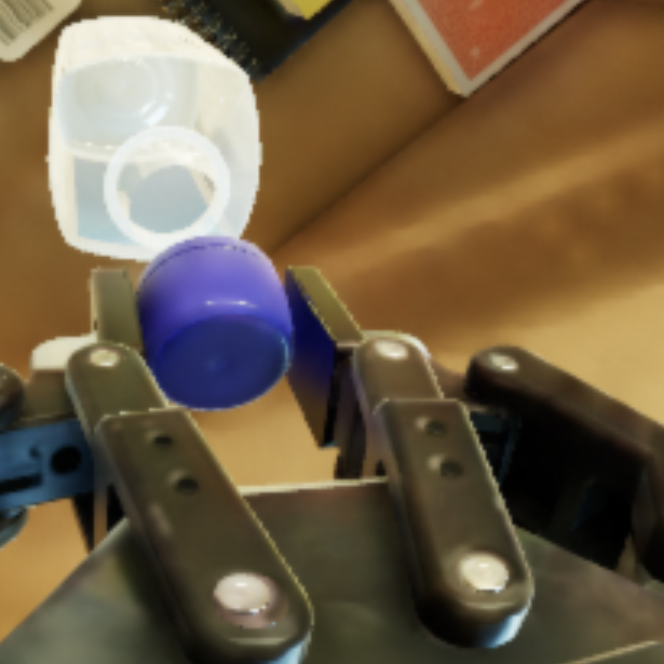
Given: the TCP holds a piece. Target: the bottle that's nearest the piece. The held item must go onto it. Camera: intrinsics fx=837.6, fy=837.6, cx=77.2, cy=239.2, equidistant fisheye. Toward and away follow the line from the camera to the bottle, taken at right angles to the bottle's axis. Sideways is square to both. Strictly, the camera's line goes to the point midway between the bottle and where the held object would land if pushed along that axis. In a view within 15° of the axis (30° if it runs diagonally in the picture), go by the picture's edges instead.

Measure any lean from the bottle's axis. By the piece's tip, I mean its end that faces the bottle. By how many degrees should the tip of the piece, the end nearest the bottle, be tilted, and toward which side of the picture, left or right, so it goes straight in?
6° to the left
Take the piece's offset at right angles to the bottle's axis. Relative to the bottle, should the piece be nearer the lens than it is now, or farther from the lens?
Nearer
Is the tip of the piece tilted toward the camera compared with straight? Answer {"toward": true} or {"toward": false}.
{"toward": true}
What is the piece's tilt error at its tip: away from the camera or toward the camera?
The tip is off by 14° toward the camera.
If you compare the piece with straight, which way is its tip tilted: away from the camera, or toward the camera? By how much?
Toward the camera, 14 degrees
